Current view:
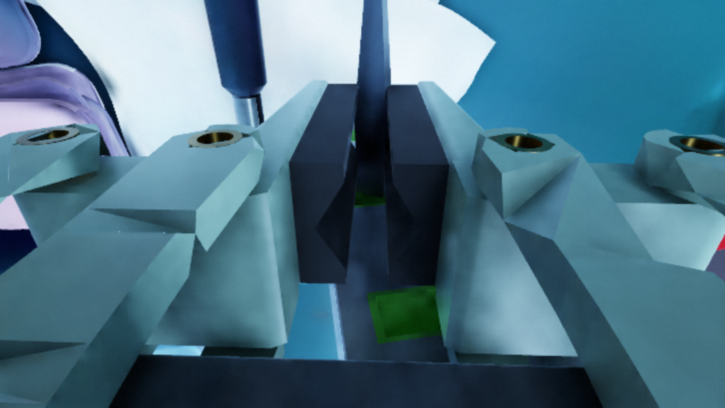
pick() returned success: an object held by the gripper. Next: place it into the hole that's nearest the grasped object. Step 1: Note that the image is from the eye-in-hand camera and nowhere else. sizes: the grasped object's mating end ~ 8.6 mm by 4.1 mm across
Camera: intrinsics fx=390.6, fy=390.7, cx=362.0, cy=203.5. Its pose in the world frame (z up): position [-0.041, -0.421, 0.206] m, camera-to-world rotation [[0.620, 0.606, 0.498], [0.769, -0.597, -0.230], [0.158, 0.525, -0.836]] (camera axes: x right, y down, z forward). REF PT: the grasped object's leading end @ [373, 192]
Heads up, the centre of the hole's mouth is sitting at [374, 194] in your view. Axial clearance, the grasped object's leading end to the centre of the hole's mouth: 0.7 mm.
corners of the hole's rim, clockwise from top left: [346, 187], [396, 183], [404, 201], [351, 205]
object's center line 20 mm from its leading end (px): [374, 122]
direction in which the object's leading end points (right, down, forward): [0.00, 0.89, 0.46]
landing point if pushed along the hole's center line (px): [373, 194]
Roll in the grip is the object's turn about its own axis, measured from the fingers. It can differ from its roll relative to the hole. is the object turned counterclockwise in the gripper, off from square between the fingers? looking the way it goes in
no
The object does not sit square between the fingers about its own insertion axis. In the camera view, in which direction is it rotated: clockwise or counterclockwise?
Clockwise
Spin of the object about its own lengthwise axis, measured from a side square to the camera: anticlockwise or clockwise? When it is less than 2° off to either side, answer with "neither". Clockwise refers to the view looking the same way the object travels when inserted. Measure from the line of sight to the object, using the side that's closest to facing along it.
clockwise
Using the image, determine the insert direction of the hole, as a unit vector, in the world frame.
[0.78, -0.62, 0.00]
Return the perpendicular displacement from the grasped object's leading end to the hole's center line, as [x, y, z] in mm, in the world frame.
[0.4, 0.5, -0.3]
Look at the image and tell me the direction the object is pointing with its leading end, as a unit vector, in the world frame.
[0.77, -0.64, 0.08]
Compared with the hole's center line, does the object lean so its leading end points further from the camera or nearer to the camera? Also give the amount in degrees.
5° nearer
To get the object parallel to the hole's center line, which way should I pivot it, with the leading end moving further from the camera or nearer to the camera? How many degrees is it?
5° further
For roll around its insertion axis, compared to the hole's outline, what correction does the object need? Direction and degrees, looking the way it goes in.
Counterclockwise 37°
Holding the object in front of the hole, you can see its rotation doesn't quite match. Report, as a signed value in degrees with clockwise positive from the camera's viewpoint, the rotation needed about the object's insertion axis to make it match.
-37 degrees
